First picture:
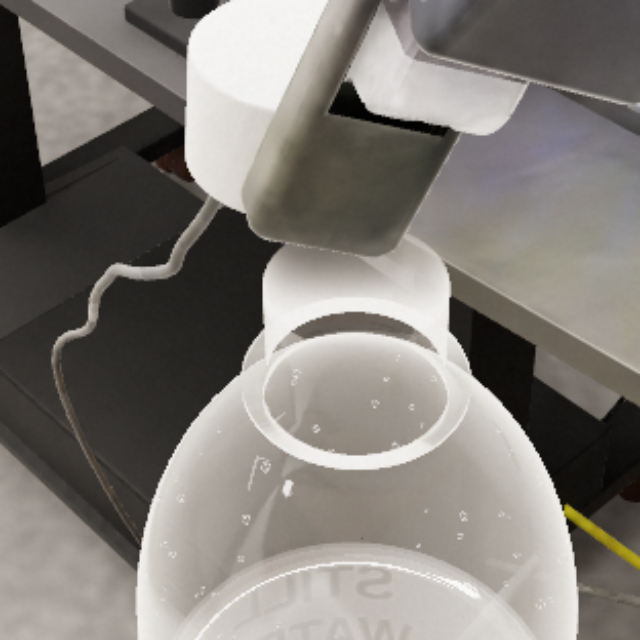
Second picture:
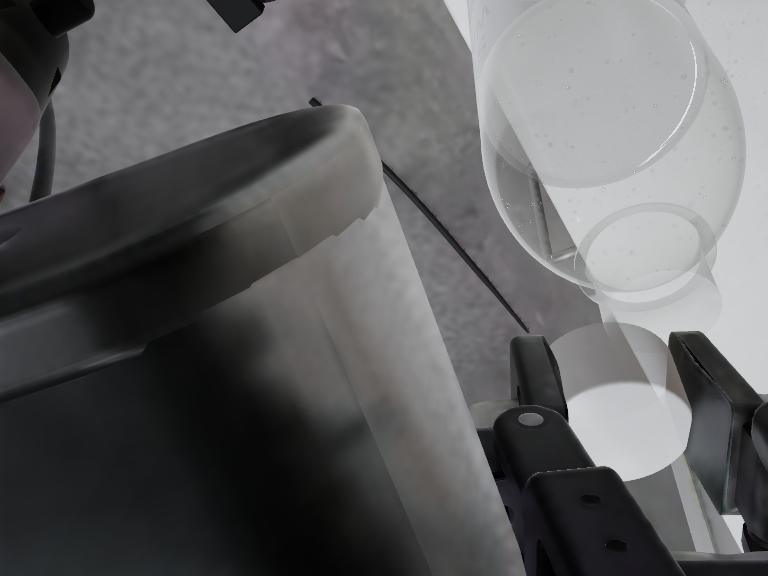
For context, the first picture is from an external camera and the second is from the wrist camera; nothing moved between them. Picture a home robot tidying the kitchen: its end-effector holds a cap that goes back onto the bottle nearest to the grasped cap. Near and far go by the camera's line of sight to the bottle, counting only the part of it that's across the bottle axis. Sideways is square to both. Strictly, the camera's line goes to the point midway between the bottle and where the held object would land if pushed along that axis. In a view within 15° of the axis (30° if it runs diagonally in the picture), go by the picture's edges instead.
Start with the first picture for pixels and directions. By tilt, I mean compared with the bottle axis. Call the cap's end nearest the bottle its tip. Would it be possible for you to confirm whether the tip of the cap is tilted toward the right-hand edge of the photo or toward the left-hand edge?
It is tilted toward the left-hand edge.

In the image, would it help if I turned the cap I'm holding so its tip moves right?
Yes

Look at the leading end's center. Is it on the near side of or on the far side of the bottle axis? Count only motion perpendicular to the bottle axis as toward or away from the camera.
Far side

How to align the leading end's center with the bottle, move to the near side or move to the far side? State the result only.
Near side

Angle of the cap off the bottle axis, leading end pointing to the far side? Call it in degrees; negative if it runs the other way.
-1
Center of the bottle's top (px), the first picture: (355, 373)
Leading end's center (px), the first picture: (292, 154)
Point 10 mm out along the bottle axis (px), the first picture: (355, 322)
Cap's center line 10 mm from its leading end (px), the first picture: (296, 95)
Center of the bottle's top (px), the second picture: (645, 263)
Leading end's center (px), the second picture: (603, 374)
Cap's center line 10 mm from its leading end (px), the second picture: (611, 408)
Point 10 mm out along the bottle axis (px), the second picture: (654, 291)
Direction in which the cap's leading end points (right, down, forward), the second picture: [0.05, -0.60, 0.80]
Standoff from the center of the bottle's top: 3.01 cm
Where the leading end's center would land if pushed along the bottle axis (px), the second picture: (582, 283)
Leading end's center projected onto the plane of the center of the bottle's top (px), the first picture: (296, 311)

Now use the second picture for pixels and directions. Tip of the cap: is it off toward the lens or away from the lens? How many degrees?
Away from the lens, 5°

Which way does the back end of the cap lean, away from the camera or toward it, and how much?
Toward the camera, 5 degrees.
